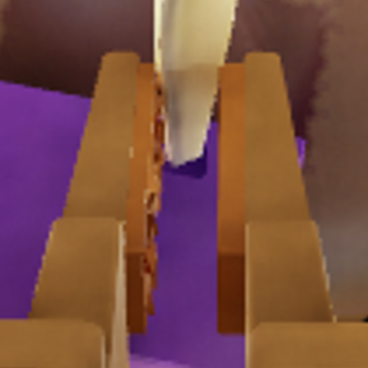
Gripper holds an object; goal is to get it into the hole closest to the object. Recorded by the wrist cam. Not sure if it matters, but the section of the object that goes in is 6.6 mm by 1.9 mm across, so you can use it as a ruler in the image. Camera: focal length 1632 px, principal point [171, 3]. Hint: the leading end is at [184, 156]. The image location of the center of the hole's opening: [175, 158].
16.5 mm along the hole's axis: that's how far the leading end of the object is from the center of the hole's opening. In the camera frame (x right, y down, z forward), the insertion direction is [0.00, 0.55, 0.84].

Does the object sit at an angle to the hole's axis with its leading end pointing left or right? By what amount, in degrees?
2 degrees left
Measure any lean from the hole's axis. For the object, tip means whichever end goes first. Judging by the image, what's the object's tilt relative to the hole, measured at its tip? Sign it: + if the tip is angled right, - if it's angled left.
-2°
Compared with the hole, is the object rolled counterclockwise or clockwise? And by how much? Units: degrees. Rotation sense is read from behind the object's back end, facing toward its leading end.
37 degrees counterclockwise
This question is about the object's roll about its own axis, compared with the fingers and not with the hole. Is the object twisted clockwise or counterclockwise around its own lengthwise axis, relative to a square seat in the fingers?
counterclockwise
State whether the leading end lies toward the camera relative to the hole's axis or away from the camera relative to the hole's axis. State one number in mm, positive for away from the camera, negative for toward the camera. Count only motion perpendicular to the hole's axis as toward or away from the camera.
-8.4
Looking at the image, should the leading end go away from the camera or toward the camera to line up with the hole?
away
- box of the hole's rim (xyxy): [138, 136, 211, 179]
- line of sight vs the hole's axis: 28 degrees
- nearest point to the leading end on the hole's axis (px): [175, 100]
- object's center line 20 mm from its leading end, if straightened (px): [186, 79]
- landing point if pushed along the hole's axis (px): [183, 212]
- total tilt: 2 degrees
